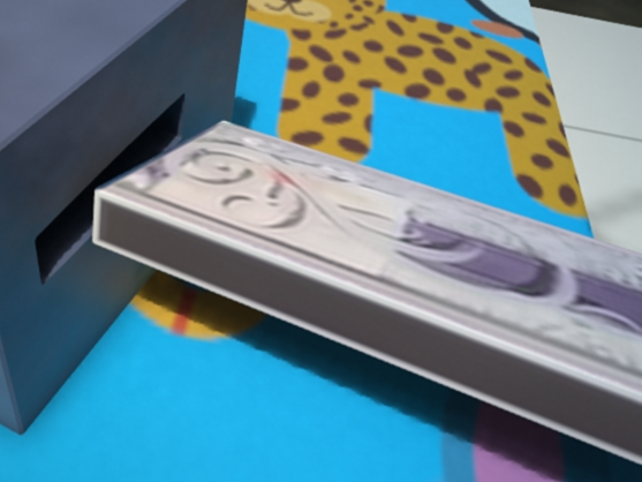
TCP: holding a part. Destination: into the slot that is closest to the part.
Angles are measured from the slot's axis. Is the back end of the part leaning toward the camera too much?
Yes
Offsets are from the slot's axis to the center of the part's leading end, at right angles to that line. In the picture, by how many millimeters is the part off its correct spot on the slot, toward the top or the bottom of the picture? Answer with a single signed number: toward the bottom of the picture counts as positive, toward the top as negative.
-5.3 mm
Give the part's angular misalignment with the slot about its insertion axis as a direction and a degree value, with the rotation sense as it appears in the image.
clockwise 18 deg
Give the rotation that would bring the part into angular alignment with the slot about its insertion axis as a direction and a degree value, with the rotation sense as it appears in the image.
anticlockwise 18 deg
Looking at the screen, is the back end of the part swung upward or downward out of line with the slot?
upward
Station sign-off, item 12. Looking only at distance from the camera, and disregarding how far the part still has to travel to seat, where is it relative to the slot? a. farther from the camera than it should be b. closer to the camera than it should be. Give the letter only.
a
